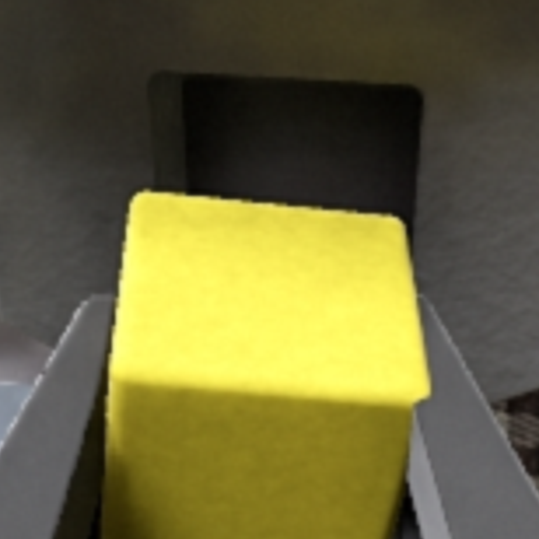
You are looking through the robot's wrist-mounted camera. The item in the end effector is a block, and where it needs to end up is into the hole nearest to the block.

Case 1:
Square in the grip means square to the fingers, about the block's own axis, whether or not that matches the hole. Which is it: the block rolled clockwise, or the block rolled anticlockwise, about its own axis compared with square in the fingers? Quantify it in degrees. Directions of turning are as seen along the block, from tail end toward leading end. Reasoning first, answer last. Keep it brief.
Across its leading end, its midline runs from (125, 292) to (381, 317)
Square in the fingers, that would run from (125, 305) to (383, 303)
So it's rolled about 8° clockwise
So: 8° clockwise

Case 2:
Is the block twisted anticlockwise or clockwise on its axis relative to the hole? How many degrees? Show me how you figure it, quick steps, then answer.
Across its leading end, its midline runs from (125, 292) to (381, 317)
Matched to the hole, that would run from (125, 306) to (383, 303)
So it's rolled about 8° clockwise
So: 8° clockwise

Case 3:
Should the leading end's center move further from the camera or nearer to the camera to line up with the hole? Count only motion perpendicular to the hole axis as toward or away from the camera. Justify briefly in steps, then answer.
Leading end at (254, 304), hole at (283, 198)
Gap along the axis ≈ 18.3 mm
Pushed straight in, it lands at (279, 214)
Its miss has a component of 15.7 px further from the camera
Scale that way ≈ 7.3 px/mm
Offset = 15.7 / 7.3 = 2.2 mm
So: nearer

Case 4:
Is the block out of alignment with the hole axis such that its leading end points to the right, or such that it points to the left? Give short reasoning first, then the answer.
Leading end at (254, 304)
20 mm back along its center line: (252, 438)
If it were straight, that would be at (219, 428)
The difference has a component of 34.6 px to the right
At about 10.69 px/mm, that's 34.6 / 10.69 = 3.2 mm
Its tail end leans asin(3.2 / 20) = 9° that way, so its leading end points to the left
So: left

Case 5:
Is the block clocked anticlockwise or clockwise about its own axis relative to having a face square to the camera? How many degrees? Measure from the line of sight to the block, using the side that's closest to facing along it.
6° clockwise

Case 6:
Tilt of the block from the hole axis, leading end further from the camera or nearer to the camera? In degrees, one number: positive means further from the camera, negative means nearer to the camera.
-1

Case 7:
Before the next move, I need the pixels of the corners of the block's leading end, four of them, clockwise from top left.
(132, 183), (407, 212), (359, 408), (119, 386)

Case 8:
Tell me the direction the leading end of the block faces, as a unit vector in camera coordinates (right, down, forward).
[0.02, -0.66, 0.75]

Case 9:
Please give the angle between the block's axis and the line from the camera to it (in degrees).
39
